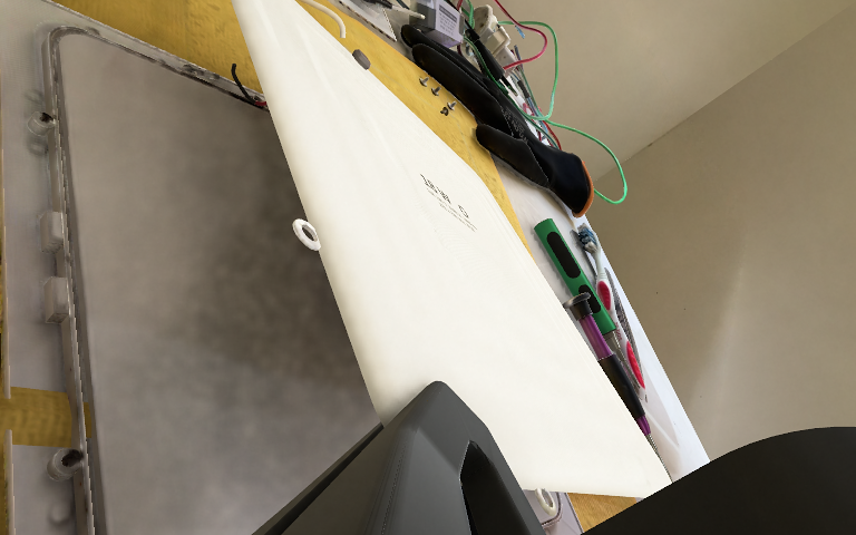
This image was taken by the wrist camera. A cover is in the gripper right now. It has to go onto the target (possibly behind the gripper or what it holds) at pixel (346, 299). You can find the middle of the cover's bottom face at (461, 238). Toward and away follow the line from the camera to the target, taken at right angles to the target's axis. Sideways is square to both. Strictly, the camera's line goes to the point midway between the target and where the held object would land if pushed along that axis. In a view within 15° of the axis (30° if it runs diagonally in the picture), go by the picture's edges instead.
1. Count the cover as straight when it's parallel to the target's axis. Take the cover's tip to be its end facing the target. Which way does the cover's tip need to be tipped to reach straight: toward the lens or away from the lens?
Away from the lens, by 12°.
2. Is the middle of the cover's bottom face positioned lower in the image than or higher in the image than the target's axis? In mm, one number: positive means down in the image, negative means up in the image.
7.6
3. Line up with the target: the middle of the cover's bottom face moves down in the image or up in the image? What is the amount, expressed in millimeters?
Up, 7.6 mm
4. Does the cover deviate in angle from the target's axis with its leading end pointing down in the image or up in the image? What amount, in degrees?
Down, 1°
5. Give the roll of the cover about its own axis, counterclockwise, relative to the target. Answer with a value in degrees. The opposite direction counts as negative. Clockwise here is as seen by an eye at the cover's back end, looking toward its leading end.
-7
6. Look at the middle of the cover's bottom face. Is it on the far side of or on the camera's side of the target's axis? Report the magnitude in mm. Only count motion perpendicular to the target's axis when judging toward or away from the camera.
Far side, 16.7 mm
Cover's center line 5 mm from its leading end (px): (472, 230)
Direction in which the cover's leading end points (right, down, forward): [-0.76, 0.59, 0.28]
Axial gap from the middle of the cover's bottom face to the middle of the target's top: 45.8 mm
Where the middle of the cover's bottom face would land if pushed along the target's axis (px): (378, 300)
